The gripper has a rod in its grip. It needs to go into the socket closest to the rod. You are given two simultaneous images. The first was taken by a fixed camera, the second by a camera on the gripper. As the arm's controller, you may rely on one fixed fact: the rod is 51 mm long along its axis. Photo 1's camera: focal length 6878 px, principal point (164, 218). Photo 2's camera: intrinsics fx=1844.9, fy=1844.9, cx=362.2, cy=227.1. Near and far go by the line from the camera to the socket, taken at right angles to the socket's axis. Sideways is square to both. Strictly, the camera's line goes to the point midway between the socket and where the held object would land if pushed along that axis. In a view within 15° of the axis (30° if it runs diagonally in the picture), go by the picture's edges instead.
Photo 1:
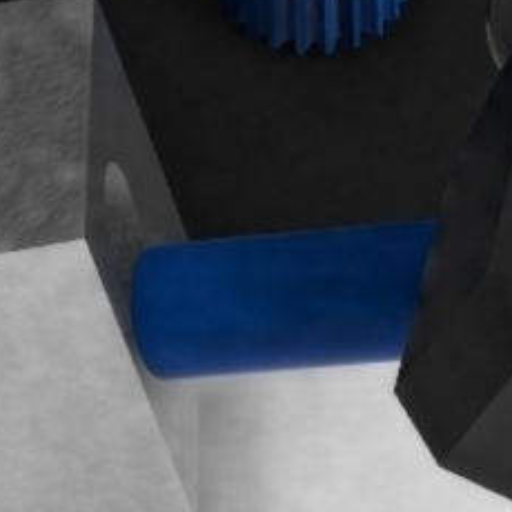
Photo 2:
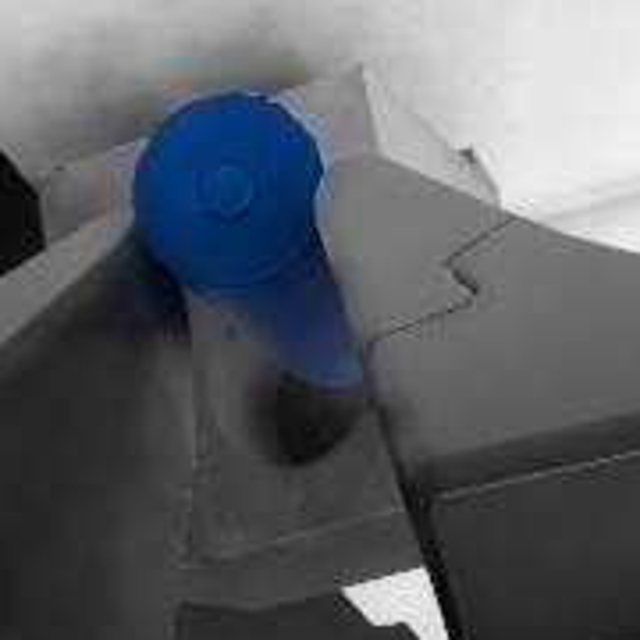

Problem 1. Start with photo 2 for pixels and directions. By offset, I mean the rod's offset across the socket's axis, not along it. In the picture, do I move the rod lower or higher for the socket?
Move it lower in the picture.
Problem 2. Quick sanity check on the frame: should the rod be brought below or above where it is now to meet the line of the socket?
Below
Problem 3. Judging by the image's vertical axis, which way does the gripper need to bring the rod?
Down
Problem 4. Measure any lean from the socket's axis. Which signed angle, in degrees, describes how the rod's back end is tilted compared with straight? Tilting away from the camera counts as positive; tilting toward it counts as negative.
-11°
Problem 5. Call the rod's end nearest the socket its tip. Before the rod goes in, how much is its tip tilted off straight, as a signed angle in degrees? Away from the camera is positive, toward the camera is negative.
+11°
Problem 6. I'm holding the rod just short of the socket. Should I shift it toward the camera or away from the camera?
I should shift it away from the camera.
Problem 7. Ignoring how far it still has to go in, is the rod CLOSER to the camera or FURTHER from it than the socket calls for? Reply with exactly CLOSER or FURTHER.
CLOSER
